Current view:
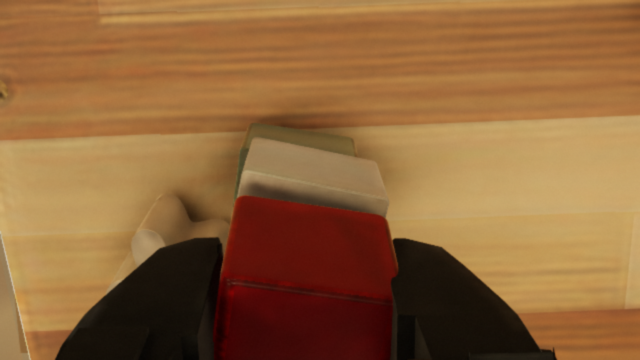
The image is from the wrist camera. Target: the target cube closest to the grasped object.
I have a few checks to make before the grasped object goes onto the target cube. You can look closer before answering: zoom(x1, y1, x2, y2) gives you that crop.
zoom(170, 20, 510, 360)
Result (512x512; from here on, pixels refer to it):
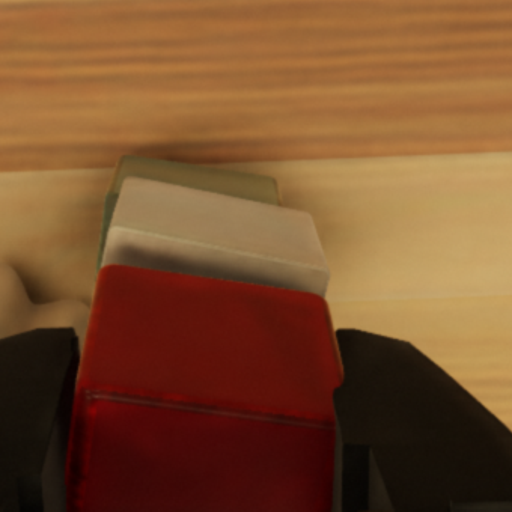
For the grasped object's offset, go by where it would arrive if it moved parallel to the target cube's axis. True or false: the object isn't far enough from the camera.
False
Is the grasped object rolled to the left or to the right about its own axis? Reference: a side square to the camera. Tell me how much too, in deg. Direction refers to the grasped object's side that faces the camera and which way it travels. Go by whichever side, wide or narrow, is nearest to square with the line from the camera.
Right, 8°
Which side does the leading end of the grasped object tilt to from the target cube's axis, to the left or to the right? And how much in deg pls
0°
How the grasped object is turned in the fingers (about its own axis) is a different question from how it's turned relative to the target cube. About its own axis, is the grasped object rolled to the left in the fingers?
No
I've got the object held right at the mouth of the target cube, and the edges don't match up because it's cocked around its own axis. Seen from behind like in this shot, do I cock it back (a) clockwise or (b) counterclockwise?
a
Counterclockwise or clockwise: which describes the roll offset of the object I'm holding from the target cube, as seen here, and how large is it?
Counterclockwise, 3°.
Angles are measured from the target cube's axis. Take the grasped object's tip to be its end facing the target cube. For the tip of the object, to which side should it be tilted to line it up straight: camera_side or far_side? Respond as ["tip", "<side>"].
["tip", "far_side"]
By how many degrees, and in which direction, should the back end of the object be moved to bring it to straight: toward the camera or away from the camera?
8°, toward the camera
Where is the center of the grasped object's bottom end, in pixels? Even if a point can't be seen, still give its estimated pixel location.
[197, 374]
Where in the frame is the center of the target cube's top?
[198, 348]
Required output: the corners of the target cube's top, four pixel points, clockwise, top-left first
[106, 224], [334, 270], [283, 464], [68, 423]
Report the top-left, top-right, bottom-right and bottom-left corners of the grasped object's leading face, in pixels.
[101, 258], [327, 290], [283, 479], [75, 452]
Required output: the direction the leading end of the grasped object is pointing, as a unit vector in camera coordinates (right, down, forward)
[-0.01, -0.43, 0.90]
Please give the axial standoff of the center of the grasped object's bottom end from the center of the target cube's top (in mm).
4.3 mm
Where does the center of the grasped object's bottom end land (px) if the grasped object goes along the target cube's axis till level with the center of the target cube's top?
[197, 361]
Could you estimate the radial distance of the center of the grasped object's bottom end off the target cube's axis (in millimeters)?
1.9 mm
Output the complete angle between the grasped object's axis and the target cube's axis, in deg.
8°
